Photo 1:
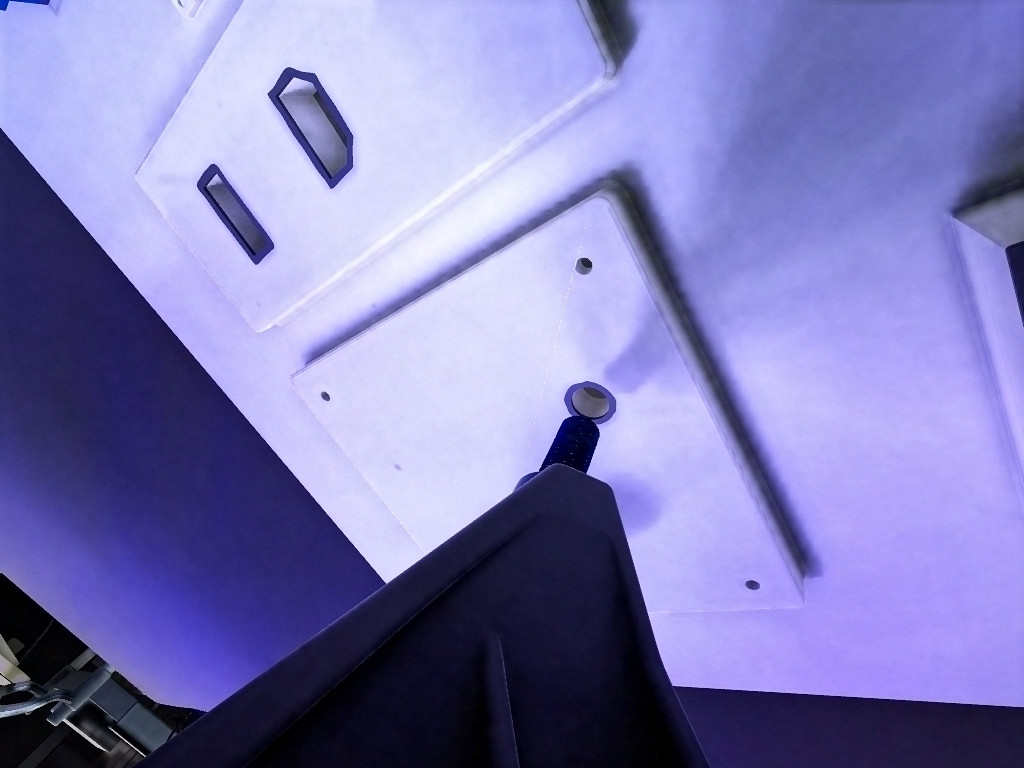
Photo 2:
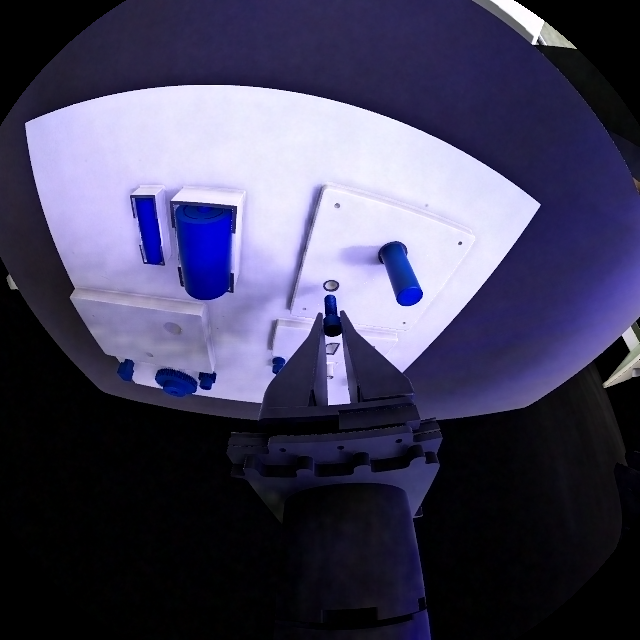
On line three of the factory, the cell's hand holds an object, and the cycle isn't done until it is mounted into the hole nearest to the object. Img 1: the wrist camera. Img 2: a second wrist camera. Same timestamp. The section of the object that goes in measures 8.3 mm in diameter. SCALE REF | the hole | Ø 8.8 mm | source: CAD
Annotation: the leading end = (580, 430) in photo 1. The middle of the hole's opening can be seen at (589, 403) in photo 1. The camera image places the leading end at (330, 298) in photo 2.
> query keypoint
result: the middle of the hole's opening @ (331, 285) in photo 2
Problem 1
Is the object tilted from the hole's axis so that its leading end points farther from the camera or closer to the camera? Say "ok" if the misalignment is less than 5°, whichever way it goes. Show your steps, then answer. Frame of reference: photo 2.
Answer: If it were straight, the object would be seen about 46° from end-on
It's seen about 46° from end-on
Its tail end leans 46 - 46 = 0°
So: ok
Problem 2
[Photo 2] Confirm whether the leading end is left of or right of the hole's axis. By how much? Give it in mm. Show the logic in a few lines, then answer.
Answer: Leading end at (330, 298), hole at (331, 285)
Gap along the axis ≈ 12.3 mm
Pushed straight in, it lands at (328, 286)
Its miss has a component of 2.3 px left
Scale that way ≈ 1.39 px/mm
Offset = 2.3 / 1.39 = 1.7 mm
So: Left, 1.7 mm
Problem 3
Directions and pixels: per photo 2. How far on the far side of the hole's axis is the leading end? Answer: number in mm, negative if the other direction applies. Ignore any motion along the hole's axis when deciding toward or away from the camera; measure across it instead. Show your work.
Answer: Photo 2: leading end at (330, 298), hole at (331, 285)
Photo 1: leading end at (580, 430), hole at (589, 403)
Let g be the gap along the axis, d the offset away from photo 2's camera, and s the offset to the right in photo 2
s ≈ -1.7 mm
In photo 2 it looks 8.6 mm out along the axis: 0.69 g + 0.73 d = 8.6
In photo 1 it looks 5.9 mm out along the axis: 0.59 g - 0.31 d + 0.75 s = 5.9
Solving: g = 12.3 mm, d = 0.2 mm
So: 0.2
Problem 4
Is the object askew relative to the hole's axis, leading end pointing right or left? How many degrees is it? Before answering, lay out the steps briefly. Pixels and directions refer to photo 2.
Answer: Leading end at (330, 298)
20 mm back along its center line: (332, 320)
If it were straight, that would be at (332, 321)
The difference has a component of 0.3 px right
At about 1.57 px/mm, that's 0.3 / 1.57 = 0.2 mm
Its tail end leans asin(0.2 / 20) = 1° that way, so its leading end points left
So: Left, 1°
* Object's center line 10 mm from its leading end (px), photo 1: (566, 461)
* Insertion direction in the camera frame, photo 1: [0.37, -0.50, 0.78]
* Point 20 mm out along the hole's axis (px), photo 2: (333, 306)
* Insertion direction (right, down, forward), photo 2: [-0.04, -0.77, 0.63]
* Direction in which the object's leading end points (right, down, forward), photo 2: [-0.05, -0.77, 0.64]
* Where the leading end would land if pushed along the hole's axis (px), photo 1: (594, 399)
